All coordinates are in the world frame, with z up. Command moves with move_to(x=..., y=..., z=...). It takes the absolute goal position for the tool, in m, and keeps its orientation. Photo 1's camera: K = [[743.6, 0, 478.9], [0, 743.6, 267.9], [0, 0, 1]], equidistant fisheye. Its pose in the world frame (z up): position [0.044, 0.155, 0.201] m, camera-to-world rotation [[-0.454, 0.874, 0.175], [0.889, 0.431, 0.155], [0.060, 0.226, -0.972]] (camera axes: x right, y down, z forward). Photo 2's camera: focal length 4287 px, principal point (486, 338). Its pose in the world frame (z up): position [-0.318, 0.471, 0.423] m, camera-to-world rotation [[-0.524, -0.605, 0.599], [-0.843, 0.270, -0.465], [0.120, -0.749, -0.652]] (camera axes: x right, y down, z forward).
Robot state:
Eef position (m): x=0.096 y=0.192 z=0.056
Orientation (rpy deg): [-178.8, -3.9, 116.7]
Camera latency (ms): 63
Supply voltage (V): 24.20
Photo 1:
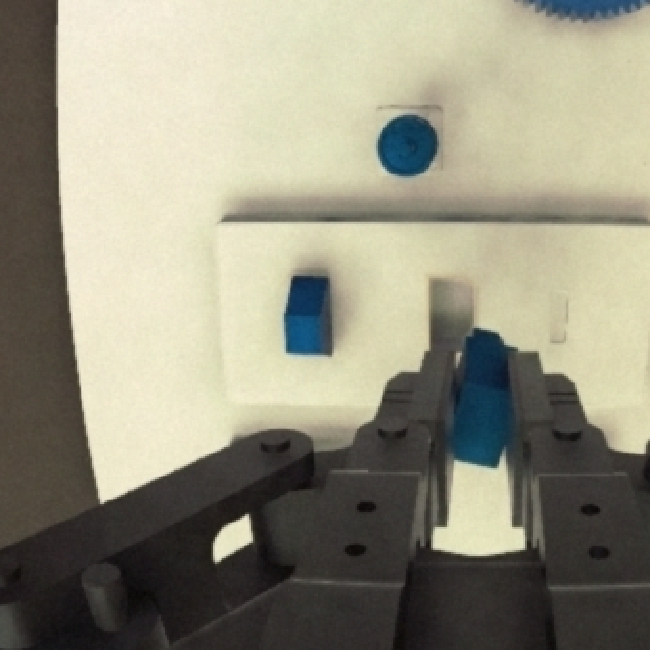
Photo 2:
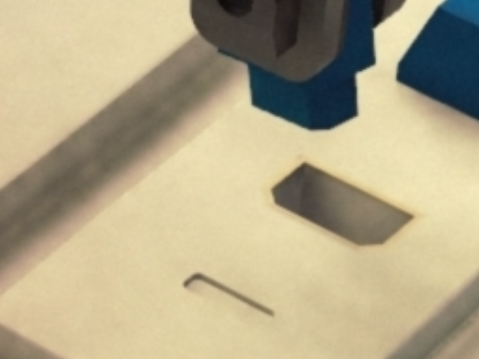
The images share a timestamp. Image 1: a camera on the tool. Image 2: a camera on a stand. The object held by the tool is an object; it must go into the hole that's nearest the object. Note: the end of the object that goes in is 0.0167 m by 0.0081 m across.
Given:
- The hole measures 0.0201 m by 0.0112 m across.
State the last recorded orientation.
[-178.8, -3.9, 116.7]
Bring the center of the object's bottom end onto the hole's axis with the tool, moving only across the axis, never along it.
move_to(x=0.095, y=0.184, z=0.056)
